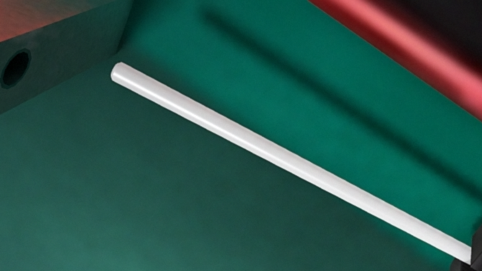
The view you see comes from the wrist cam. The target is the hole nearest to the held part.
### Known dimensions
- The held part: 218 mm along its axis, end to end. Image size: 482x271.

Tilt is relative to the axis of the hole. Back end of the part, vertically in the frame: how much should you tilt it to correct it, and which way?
2.6°, down
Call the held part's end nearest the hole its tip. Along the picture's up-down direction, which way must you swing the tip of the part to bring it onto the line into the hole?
Upward
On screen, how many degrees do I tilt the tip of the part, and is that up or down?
2.6°, up
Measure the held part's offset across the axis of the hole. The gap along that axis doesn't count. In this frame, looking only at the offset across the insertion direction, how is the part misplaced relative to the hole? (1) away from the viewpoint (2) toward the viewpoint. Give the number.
1
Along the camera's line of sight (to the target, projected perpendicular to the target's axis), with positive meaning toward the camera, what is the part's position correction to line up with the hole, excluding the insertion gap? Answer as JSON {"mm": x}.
{"mm": 13.7}
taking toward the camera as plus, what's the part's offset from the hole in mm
-13.7 mm
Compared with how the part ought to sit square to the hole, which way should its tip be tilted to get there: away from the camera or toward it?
Away from the camera
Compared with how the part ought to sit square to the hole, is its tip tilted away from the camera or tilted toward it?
Toward it
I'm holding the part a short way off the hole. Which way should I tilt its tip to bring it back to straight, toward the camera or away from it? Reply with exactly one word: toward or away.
away
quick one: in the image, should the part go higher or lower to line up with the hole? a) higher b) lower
b
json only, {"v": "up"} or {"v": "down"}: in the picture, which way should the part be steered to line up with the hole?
{"v": "down"}
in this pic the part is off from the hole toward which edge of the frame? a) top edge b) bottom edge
a
